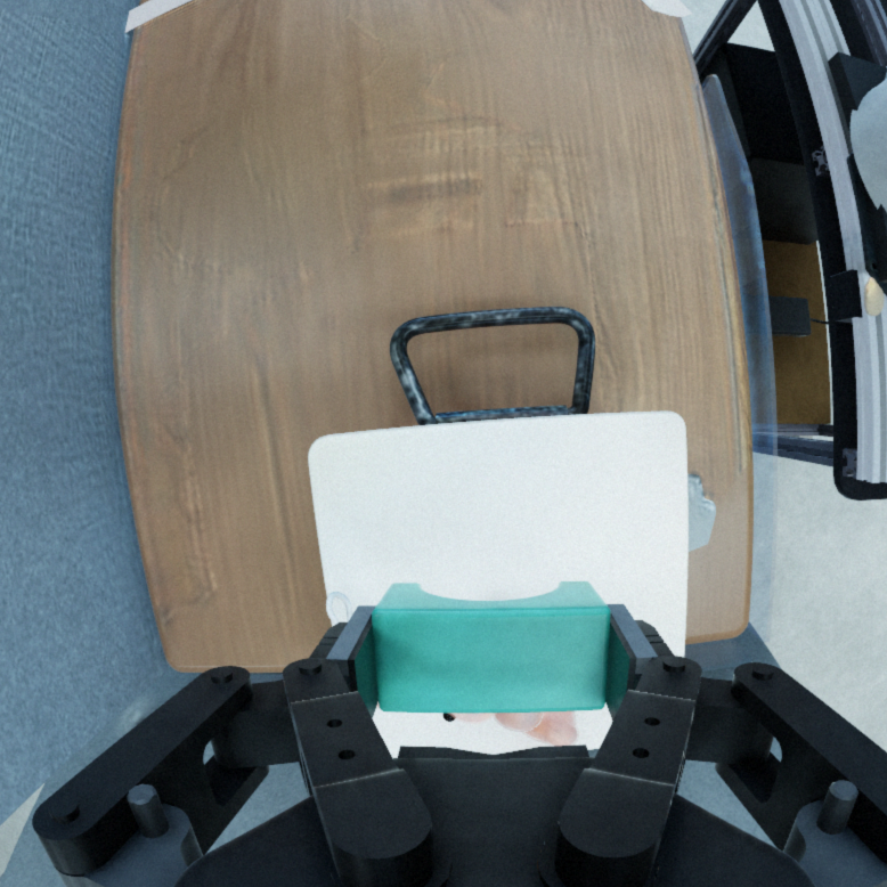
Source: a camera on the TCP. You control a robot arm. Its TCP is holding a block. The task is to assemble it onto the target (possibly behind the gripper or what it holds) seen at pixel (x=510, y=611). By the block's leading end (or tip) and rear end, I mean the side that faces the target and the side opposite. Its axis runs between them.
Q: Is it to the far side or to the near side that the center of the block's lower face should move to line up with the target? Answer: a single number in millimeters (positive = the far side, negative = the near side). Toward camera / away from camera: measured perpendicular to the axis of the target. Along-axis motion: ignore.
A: +14.7
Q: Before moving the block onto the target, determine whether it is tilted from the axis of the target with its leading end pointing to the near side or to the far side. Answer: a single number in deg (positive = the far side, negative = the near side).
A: +3
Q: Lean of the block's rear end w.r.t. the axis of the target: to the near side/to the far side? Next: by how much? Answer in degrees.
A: 3° to the near side
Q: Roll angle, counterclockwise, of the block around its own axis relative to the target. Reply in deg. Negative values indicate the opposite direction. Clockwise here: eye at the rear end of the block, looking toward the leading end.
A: -4
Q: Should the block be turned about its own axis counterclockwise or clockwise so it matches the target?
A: counterclockwise
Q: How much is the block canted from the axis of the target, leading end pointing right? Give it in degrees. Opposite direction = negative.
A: 0
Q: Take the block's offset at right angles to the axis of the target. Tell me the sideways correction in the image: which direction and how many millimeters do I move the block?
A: Right, 7.2 mm
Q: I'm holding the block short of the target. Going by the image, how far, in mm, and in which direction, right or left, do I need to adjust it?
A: 7.2 mm, right
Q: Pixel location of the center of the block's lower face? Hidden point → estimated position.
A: x=490, y=627
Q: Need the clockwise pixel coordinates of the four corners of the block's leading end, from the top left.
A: x=390, y=581, x=590, y=579, x=586, y=668, x=395, y=671
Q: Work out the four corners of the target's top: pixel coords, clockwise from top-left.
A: x=304, y=439, x=686, y=409, x=678, y=745, x=359, y=770
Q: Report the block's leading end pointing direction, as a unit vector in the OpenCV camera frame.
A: [0.01, -0.15, 0.99]
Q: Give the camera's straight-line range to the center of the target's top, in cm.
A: 22.1 cm
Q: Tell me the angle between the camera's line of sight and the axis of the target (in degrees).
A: 21
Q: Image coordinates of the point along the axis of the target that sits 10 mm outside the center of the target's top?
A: x=511, y=620
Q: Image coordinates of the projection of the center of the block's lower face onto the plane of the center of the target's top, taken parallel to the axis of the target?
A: x=489, y=577
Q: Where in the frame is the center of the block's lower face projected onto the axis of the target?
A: x=517, y=668
